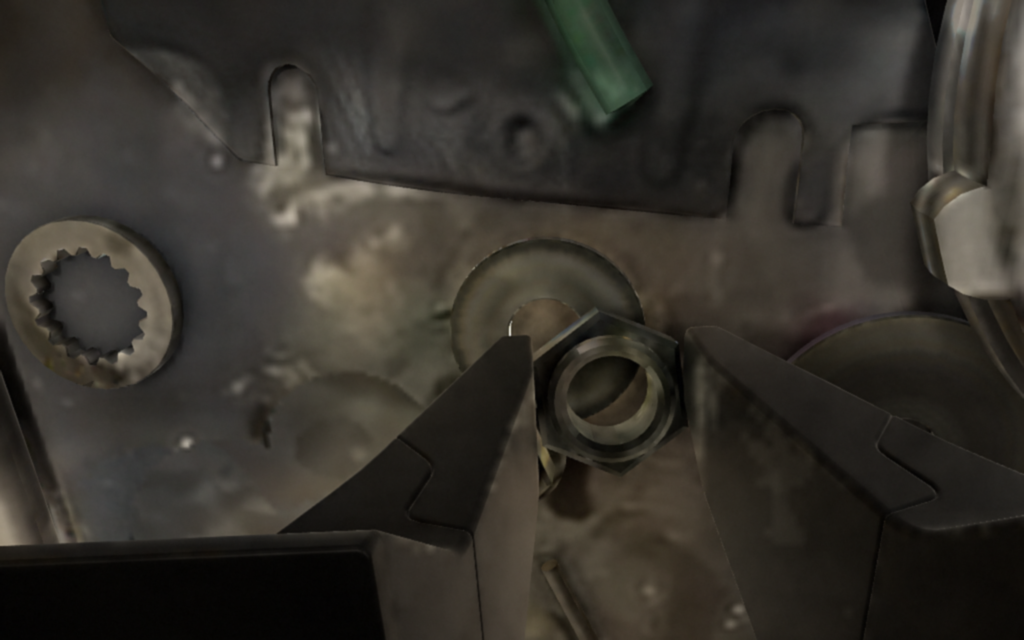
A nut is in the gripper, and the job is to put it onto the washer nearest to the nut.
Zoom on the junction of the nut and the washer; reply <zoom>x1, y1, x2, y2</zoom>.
<zoom>240, 80, 800, 640</zoom>
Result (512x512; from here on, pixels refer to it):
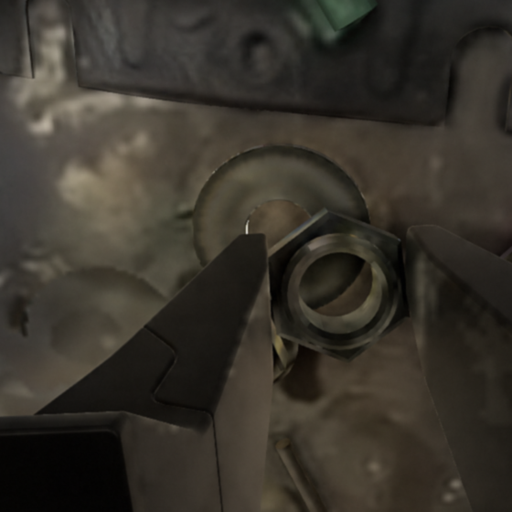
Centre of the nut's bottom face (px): [334, 279]
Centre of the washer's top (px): [279, 233]
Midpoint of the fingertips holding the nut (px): [324, 264]
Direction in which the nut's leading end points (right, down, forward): [0.03, -0.13, 0.99]
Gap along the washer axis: 5.3 mm
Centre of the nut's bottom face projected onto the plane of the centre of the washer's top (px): [334, 266]
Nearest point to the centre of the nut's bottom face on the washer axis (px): [277, 245]
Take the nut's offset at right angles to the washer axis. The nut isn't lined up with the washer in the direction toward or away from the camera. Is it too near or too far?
Too far
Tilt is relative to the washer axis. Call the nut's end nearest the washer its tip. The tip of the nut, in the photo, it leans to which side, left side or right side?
left
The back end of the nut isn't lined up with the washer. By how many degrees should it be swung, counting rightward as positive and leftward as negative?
-4.1°
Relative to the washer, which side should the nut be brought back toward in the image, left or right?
Left
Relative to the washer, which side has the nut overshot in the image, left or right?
Right
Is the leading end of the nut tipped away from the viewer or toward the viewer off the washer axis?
Away
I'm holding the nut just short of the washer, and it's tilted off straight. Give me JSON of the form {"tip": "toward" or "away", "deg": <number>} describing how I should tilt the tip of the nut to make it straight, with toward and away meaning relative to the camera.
{"tip": "toward", "deg": 11.8}
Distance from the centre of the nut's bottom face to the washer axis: 10.4 mm
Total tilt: 12.5°
